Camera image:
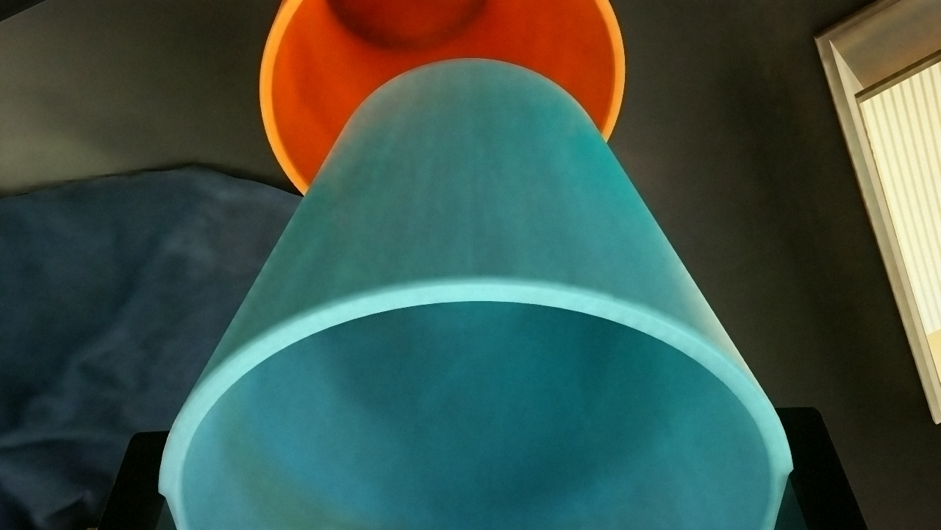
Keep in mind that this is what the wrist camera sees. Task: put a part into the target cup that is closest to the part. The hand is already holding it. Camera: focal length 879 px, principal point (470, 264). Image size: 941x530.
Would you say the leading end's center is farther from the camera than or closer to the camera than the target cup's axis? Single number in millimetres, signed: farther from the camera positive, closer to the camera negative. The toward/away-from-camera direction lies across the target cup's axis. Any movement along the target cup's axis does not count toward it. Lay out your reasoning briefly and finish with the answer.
Leading end at (469, 184), target cup at (448, 101)
Gap along the axis ≈ 20.6 mm
Pushed straight in, it lands at (454, 131)
Its miss has a component of 31.2 px farther from the camera
Scale that way ≈ 4.0 px/mm
Offset = 31.2 / 4.0 = 7.8 mm
Answer: 7.8
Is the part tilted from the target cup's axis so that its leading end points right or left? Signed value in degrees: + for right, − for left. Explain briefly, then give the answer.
Leading end at (469, 184)
50 mm back along its center line: (472, 350)
If it were straight, that would be at (520, 359)
The difference has a component of 42.4 px left
At about 6.32 px/mm, that's 42.4 / 6.32 = 6.7 mm
Its tail end leans asin(6.7 / 50) = 8° that way, so its leading end points right
Answer: 8
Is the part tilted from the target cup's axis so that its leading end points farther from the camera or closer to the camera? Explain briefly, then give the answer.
If it were straight, the part would be seen about 35° from end-on
It's seen about 31° from end-on
Its tail end leans 35 - 31 = 4° closer to the camera, so its leading end points farther from the camera
Answer: farther
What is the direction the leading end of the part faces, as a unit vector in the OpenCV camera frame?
[-0.01, -0.59, 0.81]
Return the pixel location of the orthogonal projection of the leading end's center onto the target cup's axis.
(463, 152)
